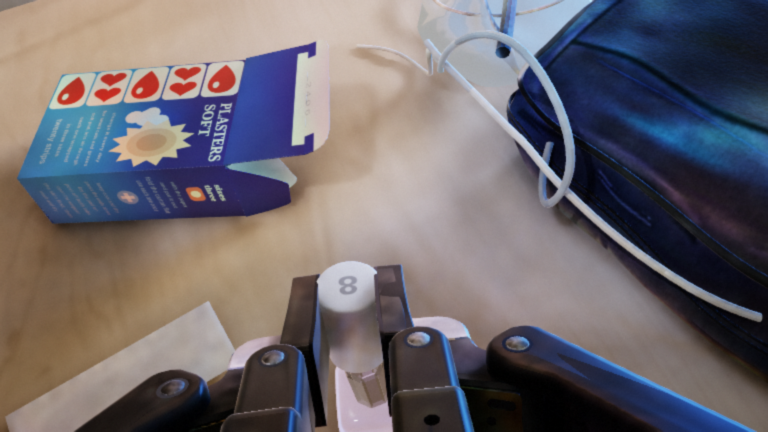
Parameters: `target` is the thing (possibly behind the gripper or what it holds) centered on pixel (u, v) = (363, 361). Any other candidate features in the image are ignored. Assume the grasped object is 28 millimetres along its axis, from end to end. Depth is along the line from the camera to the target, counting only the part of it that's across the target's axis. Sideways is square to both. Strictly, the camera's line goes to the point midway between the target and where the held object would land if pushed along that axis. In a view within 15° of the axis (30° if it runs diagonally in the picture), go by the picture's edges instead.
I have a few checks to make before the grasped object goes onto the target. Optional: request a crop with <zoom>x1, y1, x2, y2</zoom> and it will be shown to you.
<zoom>260, 242, 450, 432</zoom>
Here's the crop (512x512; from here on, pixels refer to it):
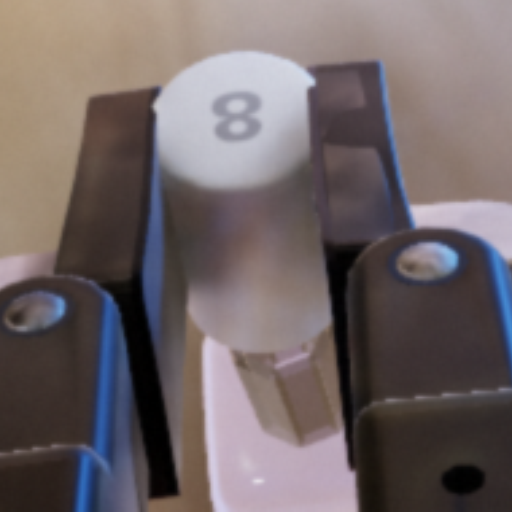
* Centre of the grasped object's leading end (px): (266, 280)
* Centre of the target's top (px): (278, 323)
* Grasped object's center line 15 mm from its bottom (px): (251, 195)
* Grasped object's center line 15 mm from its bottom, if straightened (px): (244, 221)
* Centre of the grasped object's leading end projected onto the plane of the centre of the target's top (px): (286, 334)
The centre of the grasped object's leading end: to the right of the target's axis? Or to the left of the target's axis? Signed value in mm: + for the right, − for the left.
0.4
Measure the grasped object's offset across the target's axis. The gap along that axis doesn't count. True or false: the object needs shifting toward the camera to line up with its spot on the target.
False
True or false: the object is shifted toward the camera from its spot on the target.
True
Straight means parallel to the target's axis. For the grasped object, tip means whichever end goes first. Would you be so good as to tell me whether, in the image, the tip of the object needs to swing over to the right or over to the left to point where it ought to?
It needs to swing 6° over to the right.
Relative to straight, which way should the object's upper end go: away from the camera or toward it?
Its upper end should go toward the camera.
